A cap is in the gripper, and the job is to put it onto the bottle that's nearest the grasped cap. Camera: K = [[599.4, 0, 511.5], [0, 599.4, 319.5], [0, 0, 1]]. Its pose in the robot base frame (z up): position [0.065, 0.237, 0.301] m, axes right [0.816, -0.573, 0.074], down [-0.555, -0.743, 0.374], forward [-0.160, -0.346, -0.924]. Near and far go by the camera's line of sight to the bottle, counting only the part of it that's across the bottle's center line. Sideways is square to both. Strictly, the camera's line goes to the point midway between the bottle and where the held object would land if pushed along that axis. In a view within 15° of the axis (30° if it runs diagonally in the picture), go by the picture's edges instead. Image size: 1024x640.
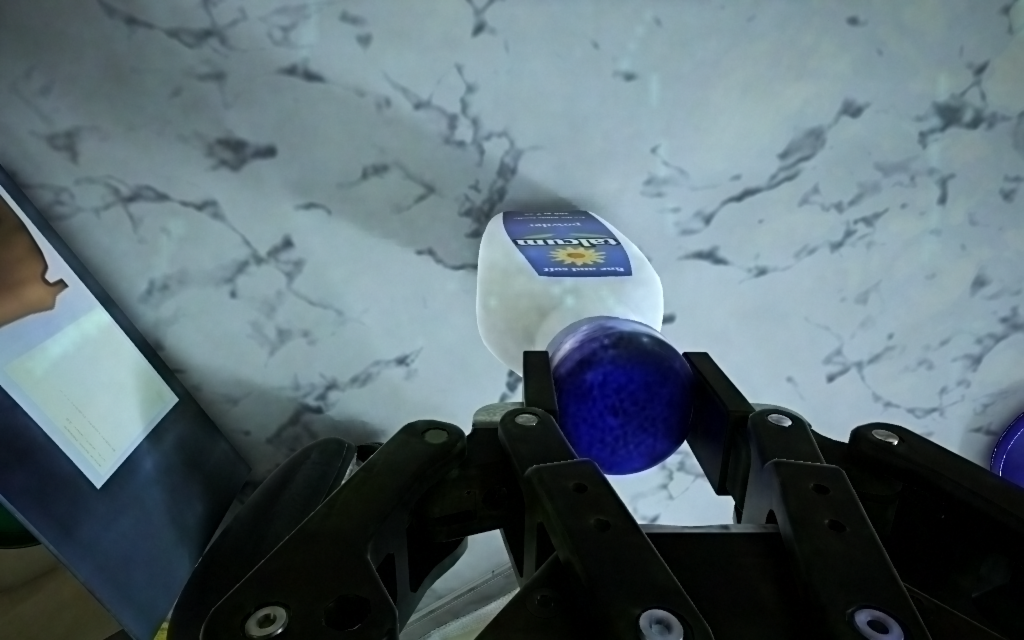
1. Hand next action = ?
Swing the cap's back end 8 degrees away from the viewer, pivoting on its leading end. Move the cap 2 mm to the left and 3 mm away from the viewer. Then guide it straight on.

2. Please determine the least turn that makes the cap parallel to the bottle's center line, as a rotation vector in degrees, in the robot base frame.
[8, -2, 0]

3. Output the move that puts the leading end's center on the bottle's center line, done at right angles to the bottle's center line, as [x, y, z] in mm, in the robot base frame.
[-2.4, -2.2, 0.0]

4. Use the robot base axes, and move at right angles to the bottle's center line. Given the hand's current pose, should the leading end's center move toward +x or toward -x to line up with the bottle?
-x

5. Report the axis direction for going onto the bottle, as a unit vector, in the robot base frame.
[0.00, 0.00, -1.00]

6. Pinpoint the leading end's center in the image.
(612, 386)

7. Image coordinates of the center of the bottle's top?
(597, 370)

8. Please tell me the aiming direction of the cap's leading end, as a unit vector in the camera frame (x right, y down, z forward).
[-0.02, -0.26, 0.97]

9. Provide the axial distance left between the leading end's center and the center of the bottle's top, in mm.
16 mm

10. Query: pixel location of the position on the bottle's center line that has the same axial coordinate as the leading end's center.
(609, 396)

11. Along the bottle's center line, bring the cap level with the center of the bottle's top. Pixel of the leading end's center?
(600, 361)

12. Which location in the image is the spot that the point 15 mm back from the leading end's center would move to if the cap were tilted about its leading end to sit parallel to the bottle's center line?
(625, 414)

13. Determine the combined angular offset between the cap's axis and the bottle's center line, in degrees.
8 degrees
